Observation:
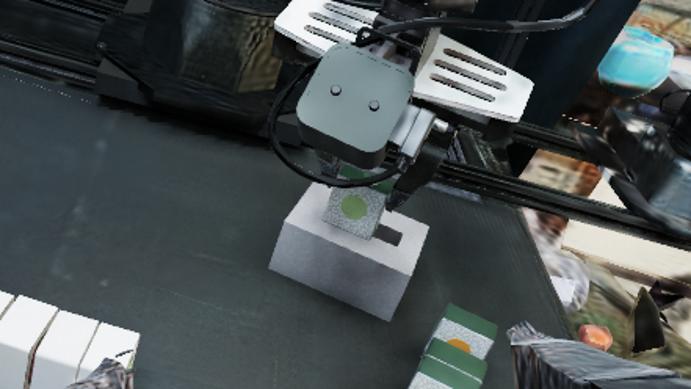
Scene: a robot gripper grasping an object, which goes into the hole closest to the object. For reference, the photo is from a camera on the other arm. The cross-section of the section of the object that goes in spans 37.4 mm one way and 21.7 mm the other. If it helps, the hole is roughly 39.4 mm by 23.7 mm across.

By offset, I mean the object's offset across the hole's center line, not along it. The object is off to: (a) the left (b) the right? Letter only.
a

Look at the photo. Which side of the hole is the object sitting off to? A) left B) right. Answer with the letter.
A

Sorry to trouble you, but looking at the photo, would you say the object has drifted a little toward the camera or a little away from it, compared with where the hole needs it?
toward

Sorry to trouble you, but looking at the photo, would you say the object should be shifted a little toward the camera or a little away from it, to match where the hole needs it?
away

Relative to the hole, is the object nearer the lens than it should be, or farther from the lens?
Nearer
